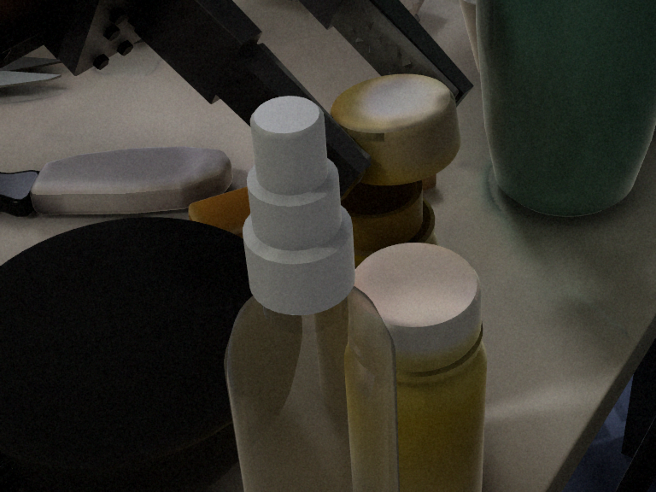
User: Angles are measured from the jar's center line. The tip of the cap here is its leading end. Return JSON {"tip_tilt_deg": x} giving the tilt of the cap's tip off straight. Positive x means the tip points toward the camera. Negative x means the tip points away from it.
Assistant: {"tip_tilt_deg": 5.7}
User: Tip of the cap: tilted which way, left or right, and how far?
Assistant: 6.0° to the right
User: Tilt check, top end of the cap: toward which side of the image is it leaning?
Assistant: Left
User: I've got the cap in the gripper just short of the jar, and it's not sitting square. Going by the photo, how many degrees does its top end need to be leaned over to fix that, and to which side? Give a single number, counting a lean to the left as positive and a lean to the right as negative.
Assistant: -6.0°
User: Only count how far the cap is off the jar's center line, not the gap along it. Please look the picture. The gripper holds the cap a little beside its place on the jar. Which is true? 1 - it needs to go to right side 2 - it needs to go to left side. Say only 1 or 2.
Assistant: 2
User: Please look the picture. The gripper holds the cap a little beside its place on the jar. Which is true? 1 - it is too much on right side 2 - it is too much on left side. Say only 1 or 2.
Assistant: 1
